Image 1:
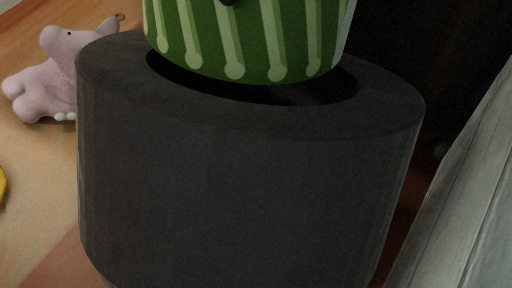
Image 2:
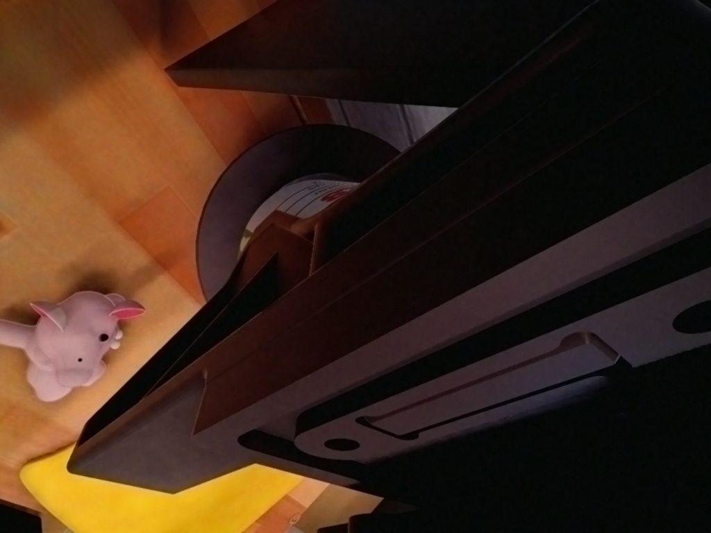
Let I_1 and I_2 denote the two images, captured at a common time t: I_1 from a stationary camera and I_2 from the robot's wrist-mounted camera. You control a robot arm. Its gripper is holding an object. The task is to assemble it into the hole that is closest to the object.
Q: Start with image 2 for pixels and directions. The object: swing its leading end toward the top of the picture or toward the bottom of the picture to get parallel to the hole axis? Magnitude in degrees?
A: 6.5° down
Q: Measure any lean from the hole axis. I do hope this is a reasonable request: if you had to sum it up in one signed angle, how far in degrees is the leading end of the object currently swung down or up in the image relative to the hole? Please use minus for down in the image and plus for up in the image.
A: +6.5°
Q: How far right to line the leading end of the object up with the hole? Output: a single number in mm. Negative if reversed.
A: 7
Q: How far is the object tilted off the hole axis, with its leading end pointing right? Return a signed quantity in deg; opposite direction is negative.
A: -12.7
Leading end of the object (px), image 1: (244, 31)
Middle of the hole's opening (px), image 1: (254, 66)
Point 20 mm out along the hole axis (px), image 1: (263, 4)
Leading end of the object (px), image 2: (318, 260)
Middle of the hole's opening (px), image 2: (329, 254)
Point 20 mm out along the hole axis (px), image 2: (339, 258)
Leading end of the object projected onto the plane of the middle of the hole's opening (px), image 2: (314, 258)
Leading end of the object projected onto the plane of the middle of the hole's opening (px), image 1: (241, 60)
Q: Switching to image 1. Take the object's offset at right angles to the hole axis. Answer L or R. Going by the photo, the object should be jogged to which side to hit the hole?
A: R
